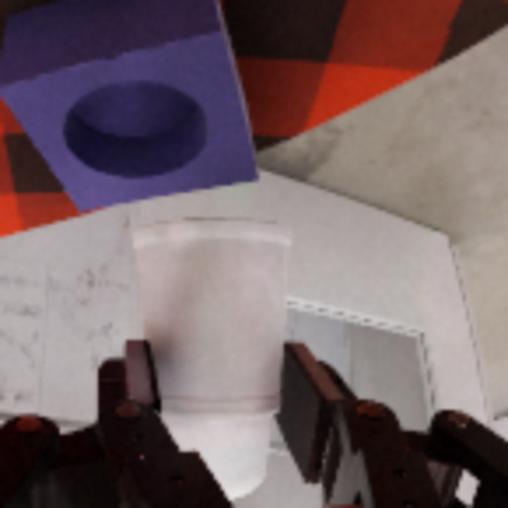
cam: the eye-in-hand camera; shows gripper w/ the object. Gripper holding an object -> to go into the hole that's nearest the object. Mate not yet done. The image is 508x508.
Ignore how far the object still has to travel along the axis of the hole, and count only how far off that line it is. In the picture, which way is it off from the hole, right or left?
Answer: right
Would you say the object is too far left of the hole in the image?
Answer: No
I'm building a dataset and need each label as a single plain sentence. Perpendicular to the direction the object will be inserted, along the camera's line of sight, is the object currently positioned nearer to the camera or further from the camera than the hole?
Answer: It is positioned nearer to the camera.
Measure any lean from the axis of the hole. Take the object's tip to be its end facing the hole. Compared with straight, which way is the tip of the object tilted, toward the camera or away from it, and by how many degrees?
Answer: Toward the camera, 25°
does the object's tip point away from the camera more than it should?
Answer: no
